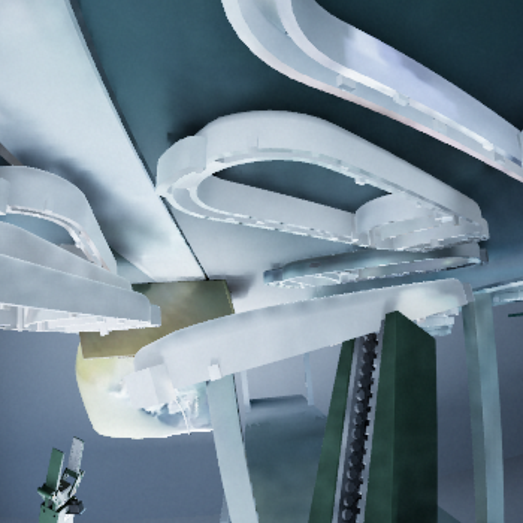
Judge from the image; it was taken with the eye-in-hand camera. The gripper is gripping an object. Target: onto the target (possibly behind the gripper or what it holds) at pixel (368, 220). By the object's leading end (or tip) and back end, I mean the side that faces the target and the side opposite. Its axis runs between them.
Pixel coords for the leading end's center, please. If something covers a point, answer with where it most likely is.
(334, 305)

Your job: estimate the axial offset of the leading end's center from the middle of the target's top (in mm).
35 mm

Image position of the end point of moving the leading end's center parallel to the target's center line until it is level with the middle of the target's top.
(328, 221)

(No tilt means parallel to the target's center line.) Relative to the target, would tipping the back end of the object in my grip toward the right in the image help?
No

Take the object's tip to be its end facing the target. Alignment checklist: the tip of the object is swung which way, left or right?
left

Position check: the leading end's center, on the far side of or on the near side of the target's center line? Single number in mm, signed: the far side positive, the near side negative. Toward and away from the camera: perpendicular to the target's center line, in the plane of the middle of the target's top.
-4

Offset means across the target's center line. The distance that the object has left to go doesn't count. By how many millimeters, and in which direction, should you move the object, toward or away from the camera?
4 mm away from the camera

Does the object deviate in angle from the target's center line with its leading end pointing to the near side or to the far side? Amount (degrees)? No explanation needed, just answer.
near side, 1.1°

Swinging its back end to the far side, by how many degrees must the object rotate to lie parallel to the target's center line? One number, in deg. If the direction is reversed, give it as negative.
-1.1

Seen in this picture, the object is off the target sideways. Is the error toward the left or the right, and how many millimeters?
Toward the left, 16 mm

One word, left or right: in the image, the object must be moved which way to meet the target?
right
